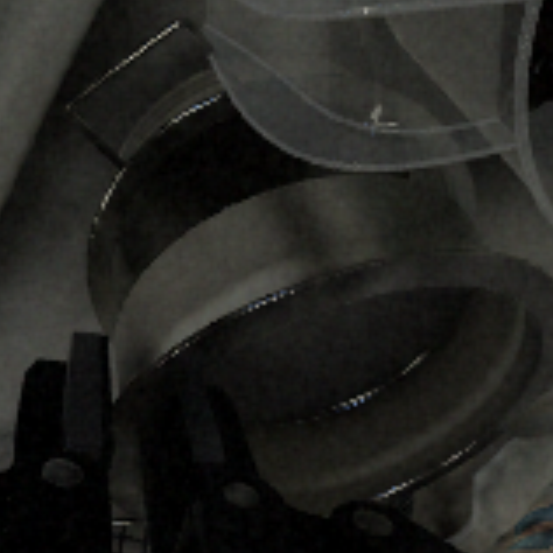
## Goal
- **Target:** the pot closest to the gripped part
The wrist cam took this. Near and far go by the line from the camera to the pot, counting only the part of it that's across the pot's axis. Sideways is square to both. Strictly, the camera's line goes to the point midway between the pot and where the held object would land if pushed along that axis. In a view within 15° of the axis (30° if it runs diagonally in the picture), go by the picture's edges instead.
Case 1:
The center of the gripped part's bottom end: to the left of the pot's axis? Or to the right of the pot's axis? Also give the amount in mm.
2.2 mm left

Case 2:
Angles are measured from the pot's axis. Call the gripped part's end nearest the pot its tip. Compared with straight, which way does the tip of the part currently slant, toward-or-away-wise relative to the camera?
Toward the camera

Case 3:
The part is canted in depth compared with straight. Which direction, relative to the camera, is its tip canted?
Toward the camera
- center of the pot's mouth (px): (293, 268)
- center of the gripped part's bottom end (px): (305, 320)
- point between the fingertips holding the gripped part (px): (123, 380)
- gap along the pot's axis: 17.4 mm
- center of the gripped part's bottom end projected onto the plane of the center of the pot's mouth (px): (286, 274)
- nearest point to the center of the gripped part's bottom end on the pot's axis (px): (313, 313)
